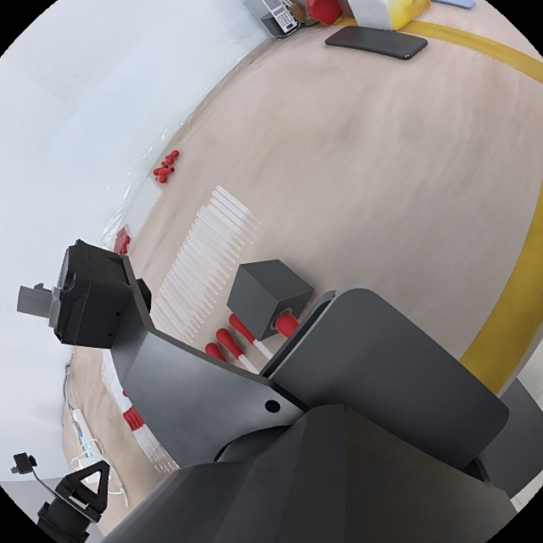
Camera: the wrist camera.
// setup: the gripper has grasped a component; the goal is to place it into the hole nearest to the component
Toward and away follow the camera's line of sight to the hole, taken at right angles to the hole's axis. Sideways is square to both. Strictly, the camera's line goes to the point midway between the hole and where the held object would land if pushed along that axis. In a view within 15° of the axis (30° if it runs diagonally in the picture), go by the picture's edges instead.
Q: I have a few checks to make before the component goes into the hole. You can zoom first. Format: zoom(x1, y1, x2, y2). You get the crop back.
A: zoom(230, 250, 330, 350)
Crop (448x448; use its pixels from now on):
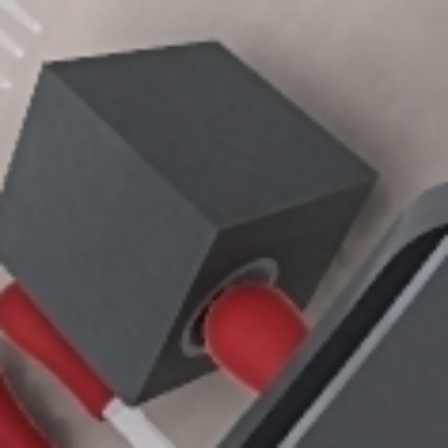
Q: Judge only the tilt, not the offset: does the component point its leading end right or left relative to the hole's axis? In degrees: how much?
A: right, 1.0 deg
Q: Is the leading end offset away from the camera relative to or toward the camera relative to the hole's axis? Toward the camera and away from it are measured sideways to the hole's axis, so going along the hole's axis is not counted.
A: toward
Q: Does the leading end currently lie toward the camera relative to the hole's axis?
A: yes
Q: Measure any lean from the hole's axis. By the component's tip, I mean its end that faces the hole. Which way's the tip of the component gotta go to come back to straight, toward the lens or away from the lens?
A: Toward
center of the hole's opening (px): (230, 308)
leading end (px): (222, 300)
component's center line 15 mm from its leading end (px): (281, 360)
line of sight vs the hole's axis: 68.6 deg
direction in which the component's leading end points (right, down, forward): [-0.60, -0.53, 0.60]
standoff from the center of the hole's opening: 1 mm
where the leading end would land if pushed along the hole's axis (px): (218, 296)
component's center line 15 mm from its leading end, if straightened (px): (285, 362)
